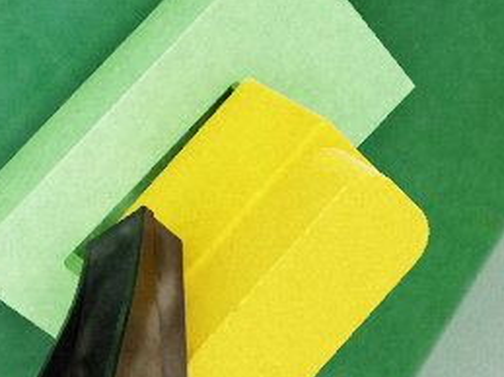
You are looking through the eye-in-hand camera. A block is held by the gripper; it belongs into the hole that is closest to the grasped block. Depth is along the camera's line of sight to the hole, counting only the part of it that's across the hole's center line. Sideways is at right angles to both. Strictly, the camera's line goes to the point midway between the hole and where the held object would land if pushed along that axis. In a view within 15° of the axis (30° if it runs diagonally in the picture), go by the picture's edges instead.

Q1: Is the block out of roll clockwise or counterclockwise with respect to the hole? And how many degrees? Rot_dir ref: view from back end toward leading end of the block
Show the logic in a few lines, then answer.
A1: Across its leading end, its midline runs from [131, 280] to [283, 110]
Matched to the hole, that would run from [128, 277] to [286, 113]
So it's rolled about 2° counterclockwise
=> 2° counterclockwise
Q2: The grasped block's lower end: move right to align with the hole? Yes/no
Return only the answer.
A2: no
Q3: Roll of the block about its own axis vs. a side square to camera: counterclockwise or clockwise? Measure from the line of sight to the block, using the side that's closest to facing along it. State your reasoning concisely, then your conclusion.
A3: Across its leading end, its midline runs from [131, 280] to [283, 110]
Square to the camera, that would run from [123, 274] to [289, 117]
So it's rolled about 6° counterclockwise
=> counterclockwise
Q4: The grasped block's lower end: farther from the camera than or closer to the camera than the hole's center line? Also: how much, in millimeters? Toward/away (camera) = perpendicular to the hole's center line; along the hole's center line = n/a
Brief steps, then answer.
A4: Leading end at [207, 195], hole at [191, 209]
Gap along the axis ≈ 0.5 mm
Pushed straight in, it lands at [206, 194]
Its miss has a component of 0.8 px closer to the camera
Scale that way ≈ 3.08 px/mm
Offset = 0.8 / 3.08 = 0.3 mm
=> 0.3 mm closer
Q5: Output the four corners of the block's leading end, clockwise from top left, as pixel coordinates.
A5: [247, 75], [316, 143], [169, 308], [91, 251]
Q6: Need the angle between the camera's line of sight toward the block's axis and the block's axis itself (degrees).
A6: 33
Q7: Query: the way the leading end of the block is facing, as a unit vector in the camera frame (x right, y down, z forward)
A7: [-0.27, -0.25, 0.93]
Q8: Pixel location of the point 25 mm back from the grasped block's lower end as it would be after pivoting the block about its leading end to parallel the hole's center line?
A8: [247, 236]
